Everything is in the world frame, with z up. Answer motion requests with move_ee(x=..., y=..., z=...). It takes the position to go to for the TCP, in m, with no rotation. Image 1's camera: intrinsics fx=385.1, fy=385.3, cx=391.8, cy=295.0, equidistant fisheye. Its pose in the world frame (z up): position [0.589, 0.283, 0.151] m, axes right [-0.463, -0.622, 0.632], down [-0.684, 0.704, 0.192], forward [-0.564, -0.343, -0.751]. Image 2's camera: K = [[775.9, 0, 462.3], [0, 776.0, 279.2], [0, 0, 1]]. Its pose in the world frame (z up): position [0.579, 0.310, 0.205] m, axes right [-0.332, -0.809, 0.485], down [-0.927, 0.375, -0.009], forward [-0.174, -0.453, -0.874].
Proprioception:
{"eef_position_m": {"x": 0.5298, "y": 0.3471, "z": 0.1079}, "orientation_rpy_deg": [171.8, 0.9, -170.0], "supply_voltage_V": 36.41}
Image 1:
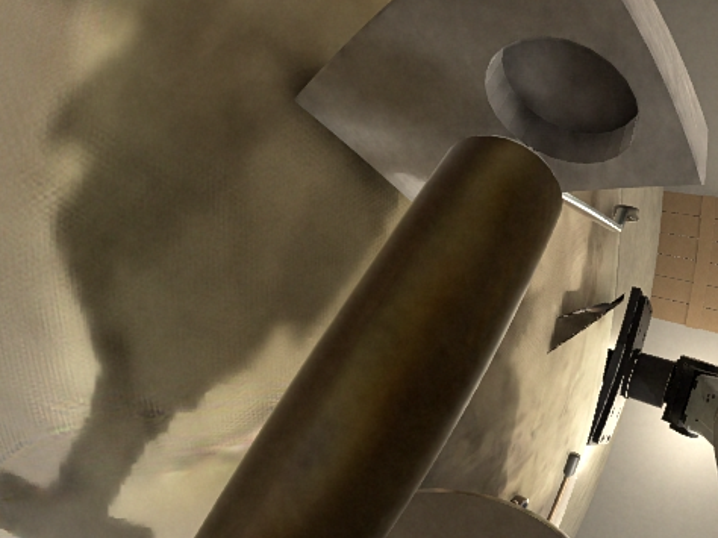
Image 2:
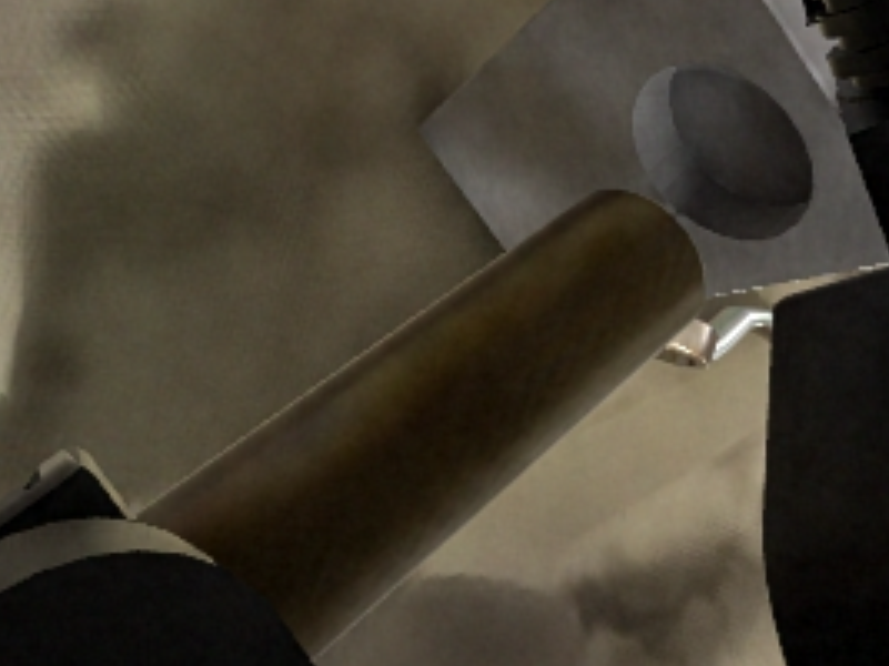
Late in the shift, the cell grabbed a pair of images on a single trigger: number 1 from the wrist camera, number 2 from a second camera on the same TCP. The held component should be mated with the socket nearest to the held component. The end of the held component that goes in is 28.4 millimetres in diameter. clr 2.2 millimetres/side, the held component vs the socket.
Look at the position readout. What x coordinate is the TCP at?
0.5298 m
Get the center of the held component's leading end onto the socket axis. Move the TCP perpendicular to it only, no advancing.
move_ee(x=0.5404, y=0.3498, z=0.1224)
